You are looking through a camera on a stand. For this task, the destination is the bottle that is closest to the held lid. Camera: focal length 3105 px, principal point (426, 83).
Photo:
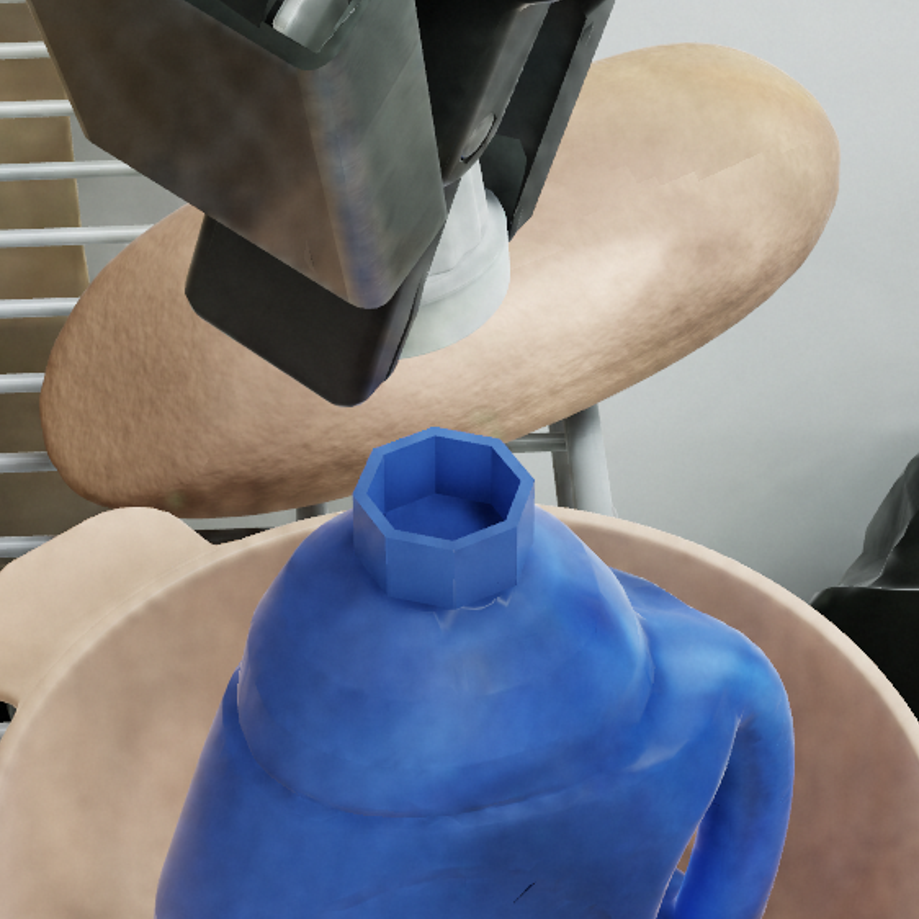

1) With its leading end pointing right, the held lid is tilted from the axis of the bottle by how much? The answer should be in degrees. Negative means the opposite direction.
+6

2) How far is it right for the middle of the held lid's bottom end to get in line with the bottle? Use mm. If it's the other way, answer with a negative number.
+5

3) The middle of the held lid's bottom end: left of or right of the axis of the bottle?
left

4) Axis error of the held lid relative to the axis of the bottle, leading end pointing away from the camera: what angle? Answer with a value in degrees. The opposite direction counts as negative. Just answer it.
+1

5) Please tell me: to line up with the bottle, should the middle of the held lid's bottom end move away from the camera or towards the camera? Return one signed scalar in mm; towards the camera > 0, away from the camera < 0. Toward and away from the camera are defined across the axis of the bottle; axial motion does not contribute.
0

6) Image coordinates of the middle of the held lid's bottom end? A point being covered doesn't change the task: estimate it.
(393, 284)

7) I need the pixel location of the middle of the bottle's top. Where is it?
(444, 487)

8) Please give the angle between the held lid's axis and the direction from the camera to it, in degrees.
51

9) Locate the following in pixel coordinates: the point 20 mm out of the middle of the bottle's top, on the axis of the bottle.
(443, 342)

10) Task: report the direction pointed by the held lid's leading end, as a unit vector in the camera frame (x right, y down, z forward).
[0.12, 0.81, 0.58]

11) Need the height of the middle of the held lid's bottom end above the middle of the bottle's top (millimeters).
28

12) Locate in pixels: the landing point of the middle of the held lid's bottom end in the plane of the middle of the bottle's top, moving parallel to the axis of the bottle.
(397, 487)

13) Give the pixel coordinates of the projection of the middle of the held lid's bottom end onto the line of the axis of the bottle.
(442, 284)

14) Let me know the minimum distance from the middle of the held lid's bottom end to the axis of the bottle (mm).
5
